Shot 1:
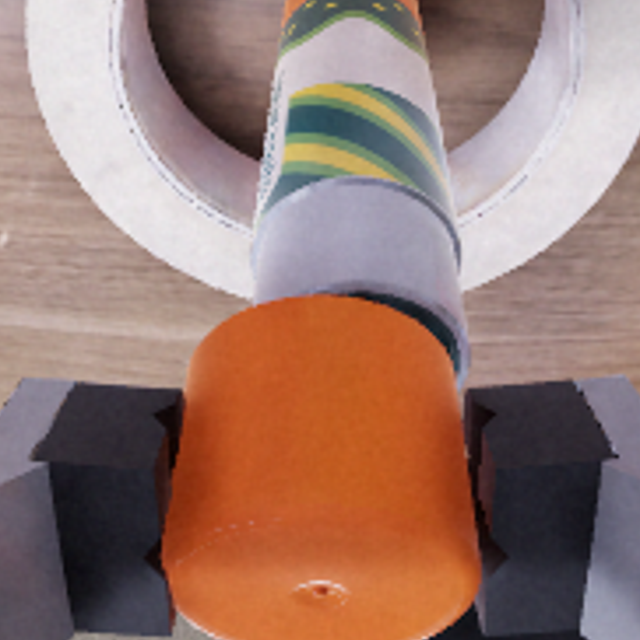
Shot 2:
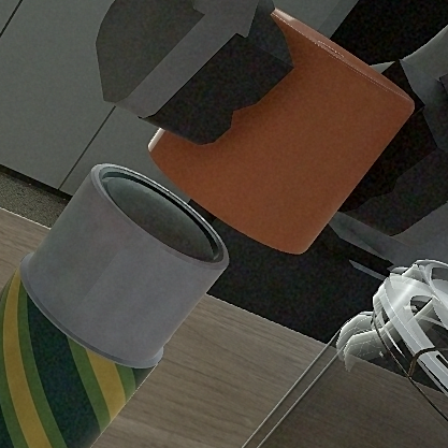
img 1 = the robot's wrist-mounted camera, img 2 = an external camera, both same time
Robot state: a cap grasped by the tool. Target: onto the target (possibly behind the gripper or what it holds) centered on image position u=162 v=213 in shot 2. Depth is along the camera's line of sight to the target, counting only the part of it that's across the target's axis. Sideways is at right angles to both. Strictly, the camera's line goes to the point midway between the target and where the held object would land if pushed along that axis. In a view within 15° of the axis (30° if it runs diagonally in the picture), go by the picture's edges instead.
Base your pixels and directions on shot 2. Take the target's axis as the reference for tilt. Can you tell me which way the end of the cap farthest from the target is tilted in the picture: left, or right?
Left

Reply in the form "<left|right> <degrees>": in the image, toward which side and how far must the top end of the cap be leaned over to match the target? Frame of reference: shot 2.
right 2

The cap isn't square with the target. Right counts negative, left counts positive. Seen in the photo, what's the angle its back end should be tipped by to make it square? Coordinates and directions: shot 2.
-2°

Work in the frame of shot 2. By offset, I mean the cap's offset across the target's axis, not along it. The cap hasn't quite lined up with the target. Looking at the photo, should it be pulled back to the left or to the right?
It should be pulled back to the left.

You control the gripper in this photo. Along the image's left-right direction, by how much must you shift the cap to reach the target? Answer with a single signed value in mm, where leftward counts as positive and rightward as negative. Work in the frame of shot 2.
+5.9 mm

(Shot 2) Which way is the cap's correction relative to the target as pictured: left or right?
Left

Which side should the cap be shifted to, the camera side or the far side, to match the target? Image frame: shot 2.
The far side, 1.5 mm.

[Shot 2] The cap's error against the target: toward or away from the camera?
Toward

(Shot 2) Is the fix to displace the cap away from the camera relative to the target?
Yes
